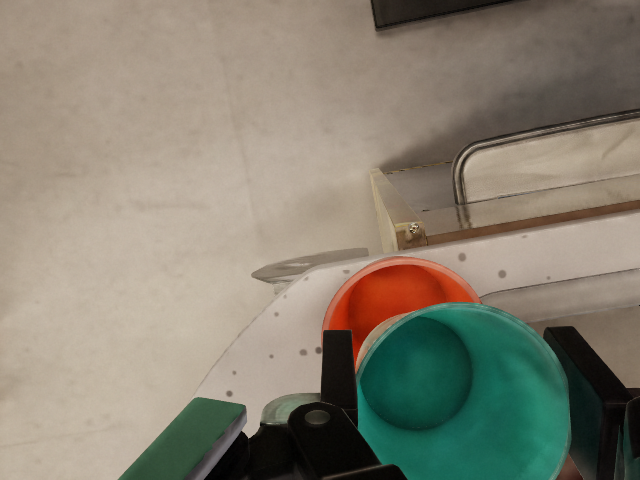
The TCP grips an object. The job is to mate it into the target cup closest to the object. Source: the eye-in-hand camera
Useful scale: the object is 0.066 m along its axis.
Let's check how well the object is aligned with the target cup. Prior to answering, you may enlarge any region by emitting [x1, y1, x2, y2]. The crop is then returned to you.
[250, 160, 570, 480]
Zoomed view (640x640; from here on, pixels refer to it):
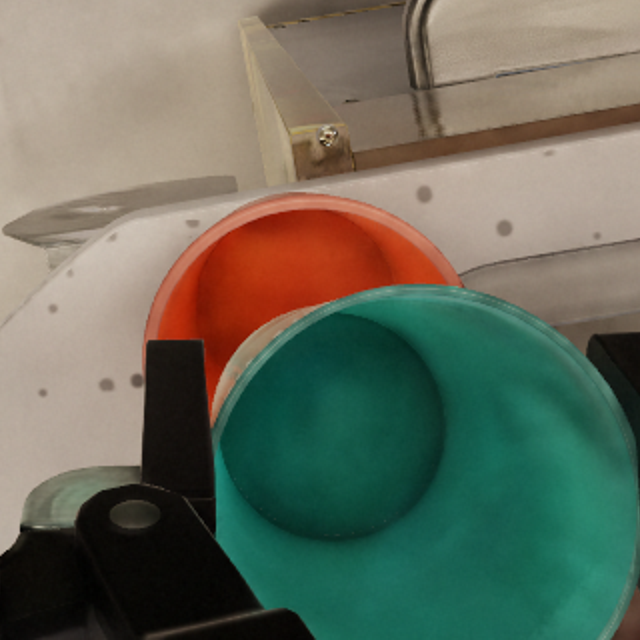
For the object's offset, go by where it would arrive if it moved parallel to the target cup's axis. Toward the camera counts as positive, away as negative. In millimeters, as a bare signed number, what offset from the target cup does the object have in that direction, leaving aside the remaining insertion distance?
-2.5
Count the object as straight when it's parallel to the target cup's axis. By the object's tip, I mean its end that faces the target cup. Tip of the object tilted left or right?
Left
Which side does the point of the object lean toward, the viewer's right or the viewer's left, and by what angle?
The viewer's left, 7°
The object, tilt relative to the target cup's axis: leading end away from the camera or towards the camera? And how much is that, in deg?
11 degrees away
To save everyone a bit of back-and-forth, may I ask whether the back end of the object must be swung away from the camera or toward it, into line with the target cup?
Away
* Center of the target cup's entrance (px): (311, 362)
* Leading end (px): (329, 424)
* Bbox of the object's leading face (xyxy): [210, 305, 447, 544]
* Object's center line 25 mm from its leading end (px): (357, 449)
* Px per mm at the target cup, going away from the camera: 5.6
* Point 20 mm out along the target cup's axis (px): (320, 400)
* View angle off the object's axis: 12 degrees
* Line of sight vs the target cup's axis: 18 degrees
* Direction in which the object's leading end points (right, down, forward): [-0.02, 0.05, 1.00]
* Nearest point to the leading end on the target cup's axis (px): (323, 409)
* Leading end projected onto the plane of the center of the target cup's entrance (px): (316, 375)
